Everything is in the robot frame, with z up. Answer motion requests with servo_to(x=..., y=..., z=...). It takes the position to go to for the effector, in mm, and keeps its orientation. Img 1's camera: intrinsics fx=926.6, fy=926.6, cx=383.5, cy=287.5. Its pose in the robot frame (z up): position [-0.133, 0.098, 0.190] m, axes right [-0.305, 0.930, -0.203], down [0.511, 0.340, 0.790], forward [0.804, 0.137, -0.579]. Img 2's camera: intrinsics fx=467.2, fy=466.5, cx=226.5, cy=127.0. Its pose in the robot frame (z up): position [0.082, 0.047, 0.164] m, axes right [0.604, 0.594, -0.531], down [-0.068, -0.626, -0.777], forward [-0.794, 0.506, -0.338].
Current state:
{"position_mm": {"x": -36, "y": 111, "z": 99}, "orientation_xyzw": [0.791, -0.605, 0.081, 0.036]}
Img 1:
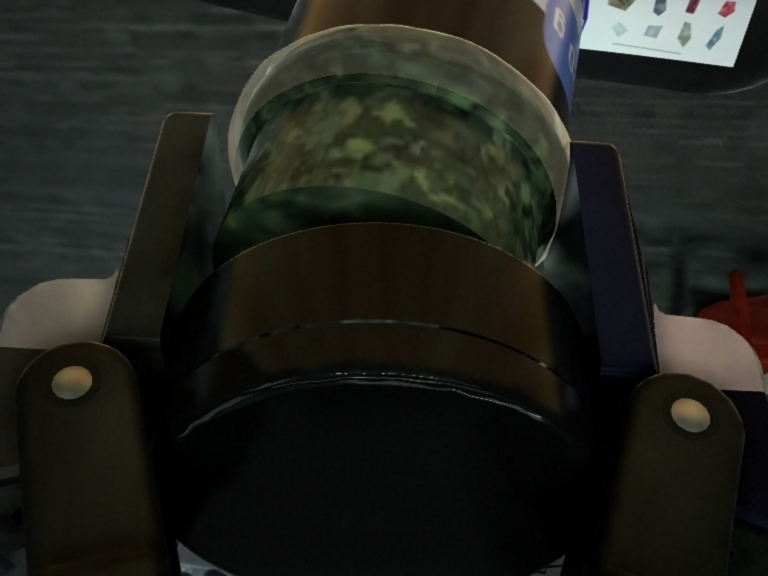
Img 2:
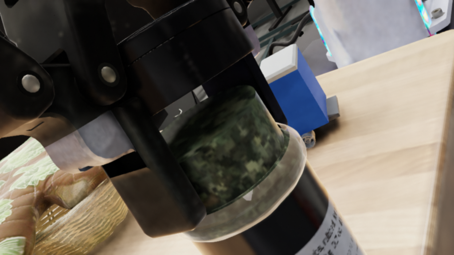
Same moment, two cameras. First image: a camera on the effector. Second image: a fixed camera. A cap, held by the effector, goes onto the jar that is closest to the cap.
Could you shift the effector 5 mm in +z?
servo_to(x=-36, y=111, z=104)

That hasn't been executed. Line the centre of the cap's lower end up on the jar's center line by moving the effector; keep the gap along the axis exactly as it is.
servo_to(x=-35, y=107, z=99)
